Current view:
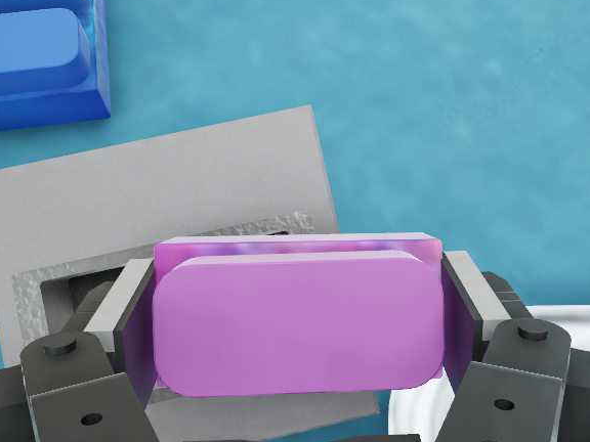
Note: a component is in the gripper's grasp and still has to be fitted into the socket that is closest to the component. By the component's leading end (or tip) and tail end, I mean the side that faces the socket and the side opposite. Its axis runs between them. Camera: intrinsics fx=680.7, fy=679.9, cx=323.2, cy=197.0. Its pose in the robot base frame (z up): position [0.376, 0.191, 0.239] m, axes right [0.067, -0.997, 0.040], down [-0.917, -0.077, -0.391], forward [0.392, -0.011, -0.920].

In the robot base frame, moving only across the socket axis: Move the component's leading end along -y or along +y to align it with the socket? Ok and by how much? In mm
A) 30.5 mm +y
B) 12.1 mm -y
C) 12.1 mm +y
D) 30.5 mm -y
A
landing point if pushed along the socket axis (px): (300, 295)
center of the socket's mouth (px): (177, 317)
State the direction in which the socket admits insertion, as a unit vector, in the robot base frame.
[0.31, 0.03, -0.95]
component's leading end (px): (301, 297)
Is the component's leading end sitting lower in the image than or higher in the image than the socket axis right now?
higher
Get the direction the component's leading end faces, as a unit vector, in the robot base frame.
[0.40, 0.04, -0.91]
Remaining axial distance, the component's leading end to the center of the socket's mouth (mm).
Unclear from nearly end-on: about 0 to 12 mm. A side view would settle it.
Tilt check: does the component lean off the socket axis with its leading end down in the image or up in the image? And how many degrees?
5° up
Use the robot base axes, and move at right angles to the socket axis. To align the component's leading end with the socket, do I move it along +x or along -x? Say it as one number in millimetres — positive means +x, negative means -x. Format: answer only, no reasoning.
-7.8
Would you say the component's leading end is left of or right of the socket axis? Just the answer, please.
right
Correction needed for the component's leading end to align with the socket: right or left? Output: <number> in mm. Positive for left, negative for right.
31.0
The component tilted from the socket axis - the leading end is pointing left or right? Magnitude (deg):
0°
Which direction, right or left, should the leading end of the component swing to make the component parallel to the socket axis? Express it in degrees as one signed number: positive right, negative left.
0
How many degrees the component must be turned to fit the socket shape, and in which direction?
11° counterclockwise
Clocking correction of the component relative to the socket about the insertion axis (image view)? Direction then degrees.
CCW 11 deg
